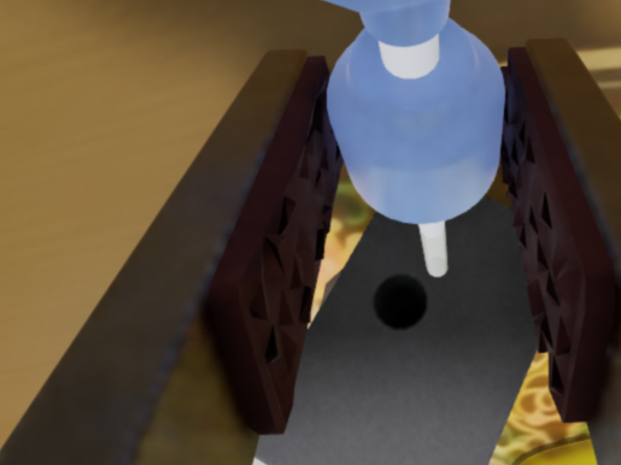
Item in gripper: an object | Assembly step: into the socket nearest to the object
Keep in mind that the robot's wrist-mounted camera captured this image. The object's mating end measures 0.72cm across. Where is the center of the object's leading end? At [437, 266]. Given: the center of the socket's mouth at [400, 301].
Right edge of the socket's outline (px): [426, 301]
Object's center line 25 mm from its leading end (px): [432, 230]
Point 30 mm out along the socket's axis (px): [385, 271]
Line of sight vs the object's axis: 15.4°

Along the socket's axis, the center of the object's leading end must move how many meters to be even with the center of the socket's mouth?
Can't tell exactly when looking along the axis: about 0.0000 to 0.0120 m. A look from the side would help.
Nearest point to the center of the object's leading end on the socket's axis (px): [398, 298]
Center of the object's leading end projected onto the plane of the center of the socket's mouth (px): [437, 270]

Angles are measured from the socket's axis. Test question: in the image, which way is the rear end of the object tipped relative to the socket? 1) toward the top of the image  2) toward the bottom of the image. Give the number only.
1

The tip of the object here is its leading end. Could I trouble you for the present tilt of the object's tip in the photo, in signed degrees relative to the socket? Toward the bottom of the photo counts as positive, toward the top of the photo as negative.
+1.9°

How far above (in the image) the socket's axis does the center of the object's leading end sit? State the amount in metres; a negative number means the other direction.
+0.0070
